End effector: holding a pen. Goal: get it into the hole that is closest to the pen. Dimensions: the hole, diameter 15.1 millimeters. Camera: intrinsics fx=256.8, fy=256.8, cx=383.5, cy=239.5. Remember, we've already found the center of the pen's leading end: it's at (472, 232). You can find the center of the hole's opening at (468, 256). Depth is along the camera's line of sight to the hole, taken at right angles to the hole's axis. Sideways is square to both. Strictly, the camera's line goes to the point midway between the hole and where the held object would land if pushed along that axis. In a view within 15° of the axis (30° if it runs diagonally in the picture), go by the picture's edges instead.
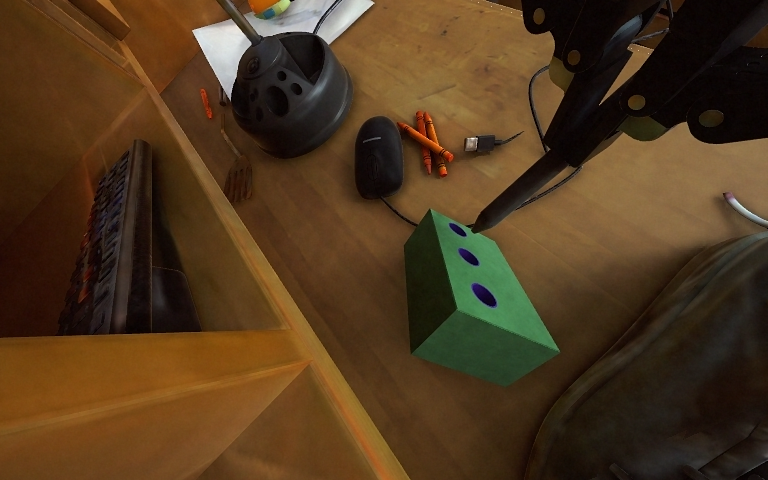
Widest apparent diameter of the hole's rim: 24 px
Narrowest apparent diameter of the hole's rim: 9 px
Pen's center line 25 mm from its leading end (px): (504, 204)
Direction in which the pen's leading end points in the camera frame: [-0.57, 0.63, 0.52]
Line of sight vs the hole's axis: 68°
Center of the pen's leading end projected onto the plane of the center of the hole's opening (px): (457, 250)
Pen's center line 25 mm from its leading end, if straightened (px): (499, 200)

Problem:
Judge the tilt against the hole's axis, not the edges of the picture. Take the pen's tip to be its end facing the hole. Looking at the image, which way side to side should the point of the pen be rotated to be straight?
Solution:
Right

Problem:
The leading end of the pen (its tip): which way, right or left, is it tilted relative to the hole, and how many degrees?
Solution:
Left, 8°
